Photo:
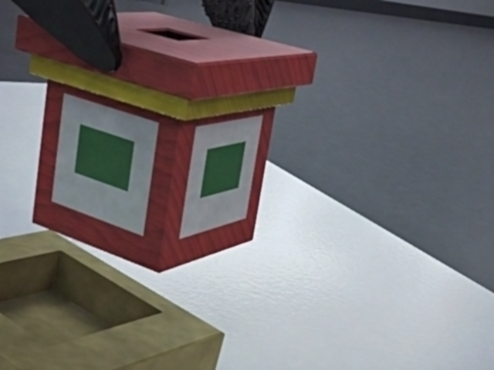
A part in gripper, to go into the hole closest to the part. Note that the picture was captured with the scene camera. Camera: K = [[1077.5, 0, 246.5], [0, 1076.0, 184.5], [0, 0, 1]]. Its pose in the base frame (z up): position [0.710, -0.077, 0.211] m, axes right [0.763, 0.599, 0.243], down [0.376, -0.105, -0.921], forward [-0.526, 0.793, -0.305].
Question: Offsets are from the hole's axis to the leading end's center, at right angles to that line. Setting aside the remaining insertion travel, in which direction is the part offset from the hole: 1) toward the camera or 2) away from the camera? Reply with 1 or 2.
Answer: 1
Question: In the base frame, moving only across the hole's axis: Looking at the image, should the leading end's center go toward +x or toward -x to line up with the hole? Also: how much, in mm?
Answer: 29.0 mm -x
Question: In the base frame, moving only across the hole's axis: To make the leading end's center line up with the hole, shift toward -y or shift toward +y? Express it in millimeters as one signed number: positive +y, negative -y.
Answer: -5.5
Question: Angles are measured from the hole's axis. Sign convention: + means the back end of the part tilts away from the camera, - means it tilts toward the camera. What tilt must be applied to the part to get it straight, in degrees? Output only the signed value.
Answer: -3
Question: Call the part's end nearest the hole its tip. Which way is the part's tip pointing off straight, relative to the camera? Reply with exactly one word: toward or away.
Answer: toward
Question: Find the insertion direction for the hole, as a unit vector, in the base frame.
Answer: [0.00, 0.00, -1.00]
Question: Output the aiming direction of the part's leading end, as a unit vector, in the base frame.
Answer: [0.10, 0.02, -1.00]
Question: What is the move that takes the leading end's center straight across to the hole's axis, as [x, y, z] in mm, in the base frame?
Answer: [-29.0, -5.5, 0.0]
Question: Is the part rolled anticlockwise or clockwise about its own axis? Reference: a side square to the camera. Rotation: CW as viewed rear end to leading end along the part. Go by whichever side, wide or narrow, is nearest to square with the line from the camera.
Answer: clockwise
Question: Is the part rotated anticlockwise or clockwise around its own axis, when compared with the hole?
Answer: anticlockwise
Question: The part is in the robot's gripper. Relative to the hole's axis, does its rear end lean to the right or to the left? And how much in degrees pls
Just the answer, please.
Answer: 5 degrees left
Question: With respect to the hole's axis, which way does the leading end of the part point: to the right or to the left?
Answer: right
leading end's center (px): [145, 232]
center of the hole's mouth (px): [55, 293]
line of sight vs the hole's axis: 64 degrees
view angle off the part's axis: 71 degrees
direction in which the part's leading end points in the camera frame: [-0.16, 0.95, 0.27]
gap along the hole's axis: 36.2 mm
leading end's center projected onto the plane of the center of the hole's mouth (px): [122, 326]
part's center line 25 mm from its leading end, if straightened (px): [161, 163]
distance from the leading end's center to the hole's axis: 29.5 mm
